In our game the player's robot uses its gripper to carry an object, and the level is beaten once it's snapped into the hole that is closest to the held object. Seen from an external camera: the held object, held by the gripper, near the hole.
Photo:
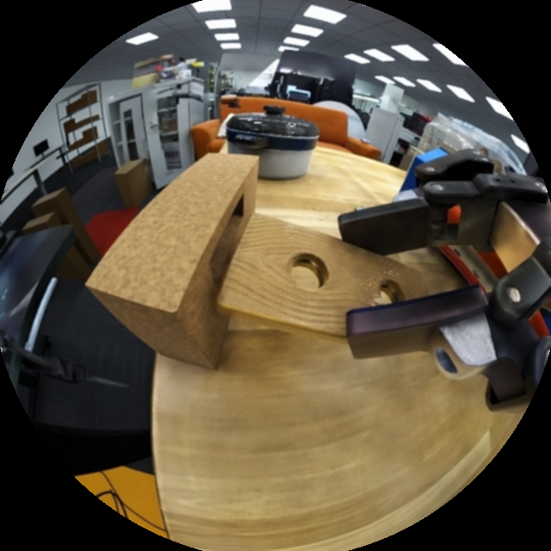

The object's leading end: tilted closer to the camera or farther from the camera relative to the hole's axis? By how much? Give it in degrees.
1 deg closer
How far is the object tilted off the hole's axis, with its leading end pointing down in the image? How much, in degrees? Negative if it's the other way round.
-7
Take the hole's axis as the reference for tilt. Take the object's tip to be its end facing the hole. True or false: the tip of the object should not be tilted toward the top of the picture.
True
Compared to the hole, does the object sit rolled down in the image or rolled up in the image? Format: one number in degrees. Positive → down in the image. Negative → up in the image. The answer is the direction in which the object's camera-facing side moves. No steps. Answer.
+9
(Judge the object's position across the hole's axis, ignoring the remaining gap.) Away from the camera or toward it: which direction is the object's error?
Toward the camera.
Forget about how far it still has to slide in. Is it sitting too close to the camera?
Yes
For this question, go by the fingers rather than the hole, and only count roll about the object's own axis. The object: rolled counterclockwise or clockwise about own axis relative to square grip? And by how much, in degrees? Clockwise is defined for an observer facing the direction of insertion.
9 deg counterclockwise
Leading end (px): (234, 256)
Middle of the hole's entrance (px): (230, 232)
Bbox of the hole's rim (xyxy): [209, 191, 244, 289]
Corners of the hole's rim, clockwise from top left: (244, 191), (243, 216), (214, 289), (209, 261)
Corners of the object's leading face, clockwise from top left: (251, 210), (249, 225), (215, 312), (212, 303)
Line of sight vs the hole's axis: 76 deg
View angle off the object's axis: 80 deg
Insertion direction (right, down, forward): [-0.99, -0.16, -0.02]
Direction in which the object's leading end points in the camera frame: [-0.96, -0.27, -0.05]
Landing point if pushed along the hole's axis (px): (220, 254)
